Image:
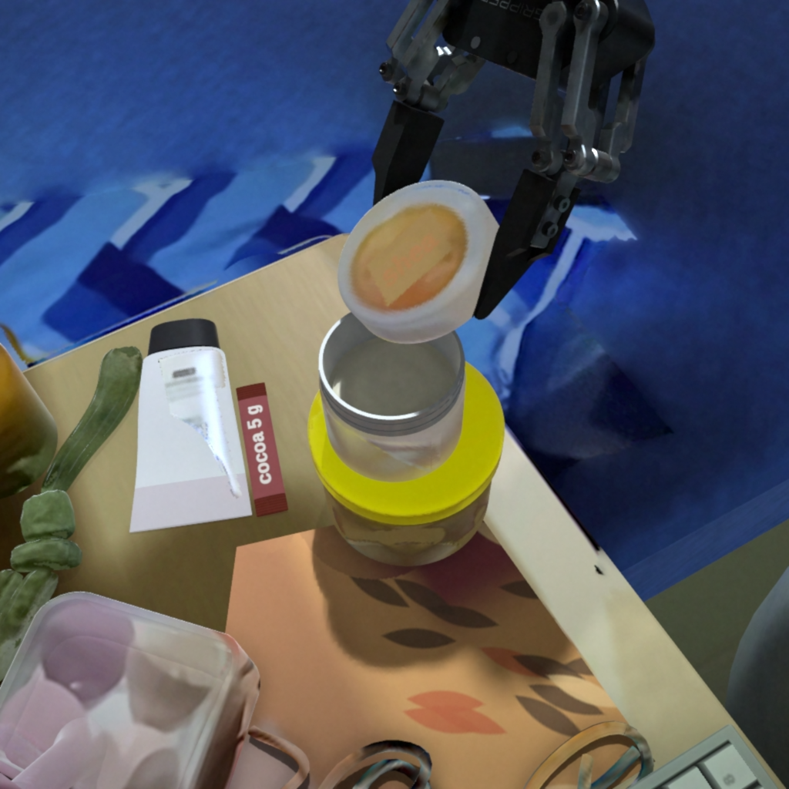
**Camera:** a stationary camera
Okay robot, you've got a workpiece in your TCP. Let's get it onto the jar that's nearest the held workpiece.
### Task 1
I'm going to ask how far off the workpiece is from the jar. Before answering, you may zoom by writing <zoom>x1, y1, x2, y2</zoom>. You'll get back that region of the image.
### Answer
<zoom>190, 90, 570, 470</zoom>
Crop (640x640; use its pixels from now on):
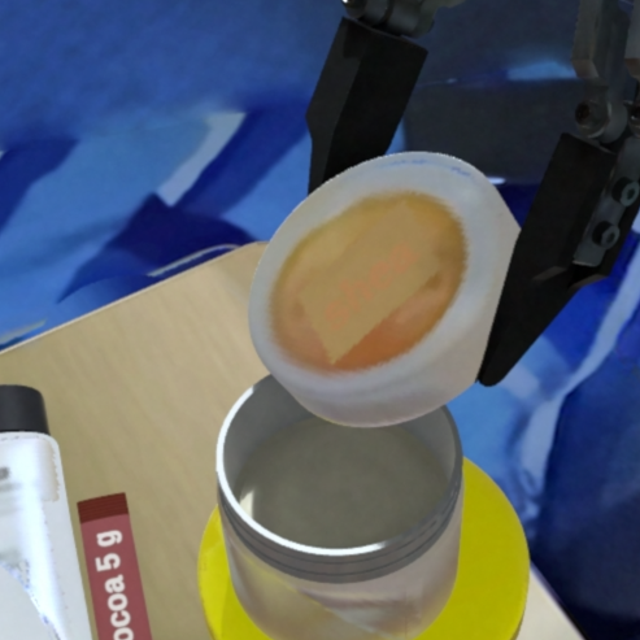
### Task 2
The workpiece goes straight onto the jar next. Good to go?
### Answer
Not yet. Tilt the workpiece's upper end 25° right and 5° away from the camera, pivoting on its bottom. Shift the workpiece 15.6 mm left and 25.8 mm towards the camera. Then guide it straight on.
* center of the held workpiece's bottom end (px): (398, 304)
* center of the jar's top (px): (338, 450)
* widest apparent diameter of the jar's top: 245 px
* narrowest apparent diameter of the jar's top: 198 px
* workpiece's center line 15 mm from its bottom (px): (372, 270)
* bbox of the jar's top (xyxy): [216, 355, 461, 554]
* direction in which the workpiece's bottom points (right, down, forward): [0.45, 0.42, 0.79]
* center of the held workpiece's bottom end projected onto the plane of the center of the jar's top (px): (398, 369)
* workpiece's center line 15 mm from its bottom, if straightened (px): (399, 262)
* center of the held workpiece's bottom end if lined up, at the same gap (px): (335, 387)
